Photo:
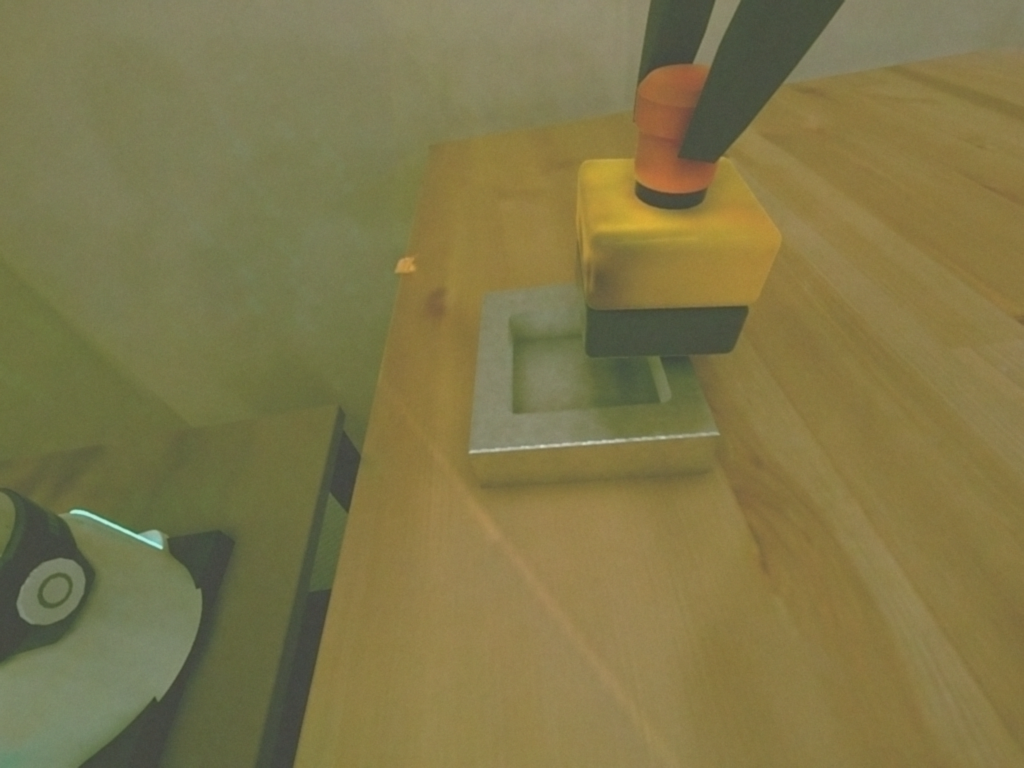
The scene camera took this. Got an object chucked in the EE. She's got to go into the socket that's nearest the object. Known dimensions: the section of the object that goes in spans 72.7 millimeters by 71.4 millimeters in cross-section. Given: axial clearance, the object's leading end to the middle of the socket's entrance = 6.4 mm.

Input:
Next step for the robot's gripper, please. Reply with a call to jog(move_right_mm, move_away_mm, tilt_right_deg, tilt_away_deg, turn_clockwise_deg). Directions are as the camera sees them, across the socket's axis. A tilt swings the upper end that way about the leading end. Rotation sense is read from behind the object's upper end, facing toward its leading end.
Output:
jog(-33.4, -25.5, -4, 1, -1)
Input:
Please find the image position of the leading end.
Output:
(646, 312)
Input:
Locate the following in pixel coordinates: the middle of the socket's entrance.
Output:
(580, 352)
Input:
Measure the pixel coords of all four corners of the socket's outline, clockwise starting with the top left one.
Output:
(508, 314), (640, 300), (674, 401), (506, 415)
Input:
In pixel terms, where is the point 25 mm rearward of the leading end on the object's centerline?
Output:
(653, 272)
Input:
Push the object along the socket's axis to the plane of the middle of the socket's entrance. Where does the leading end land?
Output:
(645, 321)
